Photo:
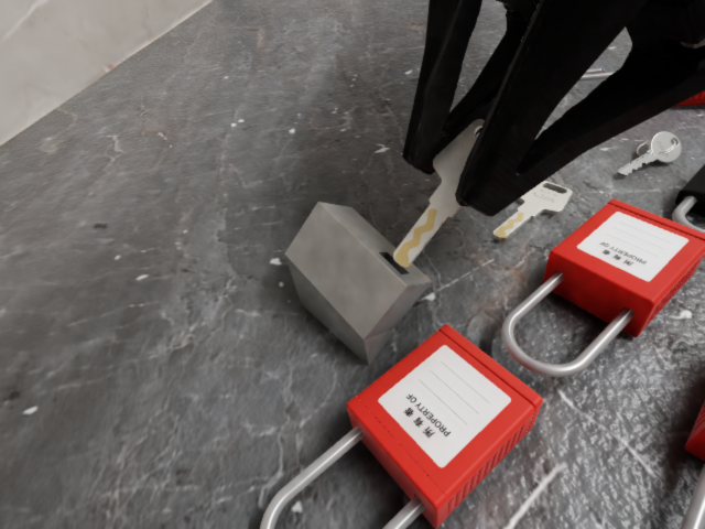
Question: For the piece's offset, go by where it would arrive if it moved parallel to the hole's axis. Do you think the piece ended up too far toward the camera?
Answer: Yes
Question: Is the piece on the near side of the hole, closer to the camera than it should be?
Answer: Yes
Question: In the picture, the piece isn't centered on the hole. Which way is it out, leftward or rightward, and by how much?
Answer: Rightward, 2 mm
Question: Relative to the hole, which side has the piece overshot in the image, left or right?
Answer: Right
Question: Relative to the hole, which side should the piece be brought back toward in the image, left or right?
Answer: Left
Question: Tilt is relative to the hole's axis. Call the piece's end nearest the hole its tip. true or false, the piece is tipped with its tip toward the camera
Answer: true
